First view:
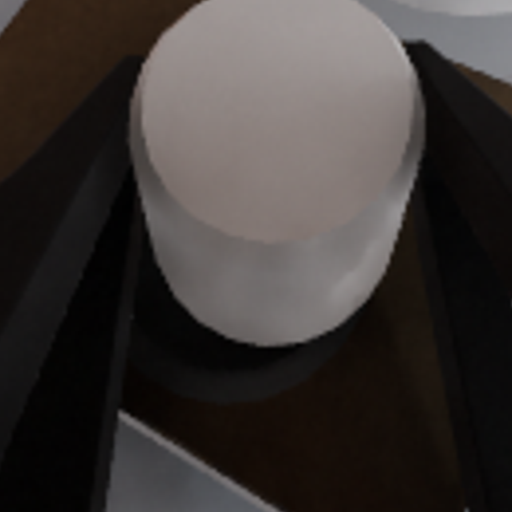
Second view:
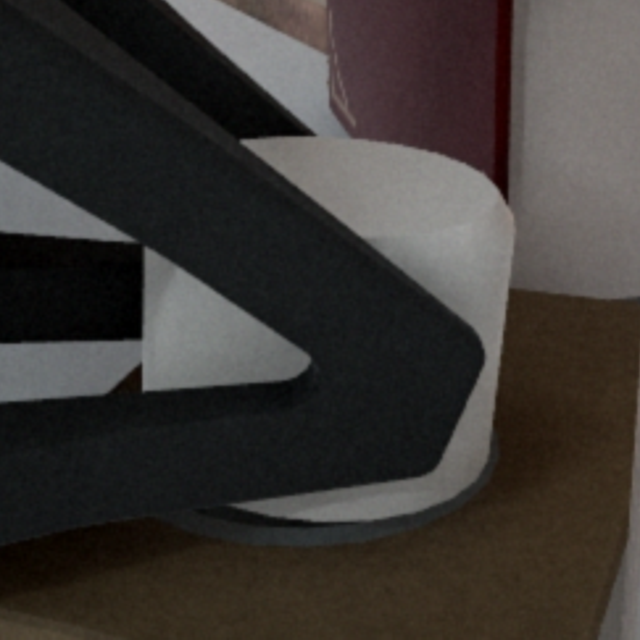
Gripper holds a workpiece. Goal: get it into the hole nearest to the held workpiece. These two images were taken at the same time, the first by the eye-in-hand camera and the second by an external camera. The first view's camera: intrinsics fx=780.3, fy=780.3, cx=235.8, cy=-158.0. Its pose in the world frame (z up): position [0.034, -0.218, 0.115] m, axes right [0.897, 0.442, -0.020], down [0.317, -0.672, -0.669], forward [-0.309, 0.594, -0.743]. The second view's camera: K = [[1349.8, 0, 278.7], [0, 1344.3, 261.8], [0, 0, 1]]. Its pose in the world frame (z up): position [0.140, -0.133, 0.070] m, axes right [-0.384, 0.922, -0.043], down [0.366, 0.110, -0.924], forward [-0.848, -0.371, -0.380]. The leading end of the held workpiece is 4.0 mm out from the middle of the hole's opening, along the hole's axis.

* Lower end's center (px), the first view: (273, 196)
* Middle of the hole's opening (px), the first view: (235, 216)
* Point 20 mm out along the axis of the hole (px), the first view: (232, 167)
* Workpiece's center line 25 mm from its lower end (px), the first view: (275, 113)
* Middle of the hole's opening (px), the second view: (298, 439)
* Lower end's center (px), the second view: (314, 431)
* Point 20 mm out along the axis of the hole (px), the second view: (291, 279)
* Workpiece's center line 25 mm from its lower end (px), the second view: (324, 218)
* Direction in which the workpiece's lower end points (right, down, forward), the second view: [-0.03, 0.93, 0.37]
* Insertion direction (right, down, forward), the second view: [0.04, 0.92, 0.38]
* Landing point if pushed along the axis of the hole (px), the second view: (315, 463)
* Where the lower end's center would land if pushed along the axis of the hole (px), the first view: (273, 205)

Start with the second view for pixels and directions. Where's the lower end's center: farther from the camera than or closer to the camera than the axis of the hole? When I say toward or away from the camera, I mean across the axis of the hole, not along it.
Closer

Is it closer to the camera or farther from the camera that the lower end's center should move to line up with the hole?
Farther

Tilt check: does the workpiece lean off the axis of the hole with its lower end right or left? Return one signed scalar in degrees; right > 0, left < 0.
-4

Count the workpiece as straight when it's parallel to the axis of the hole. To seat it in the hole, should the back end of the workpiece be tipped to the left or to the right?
left
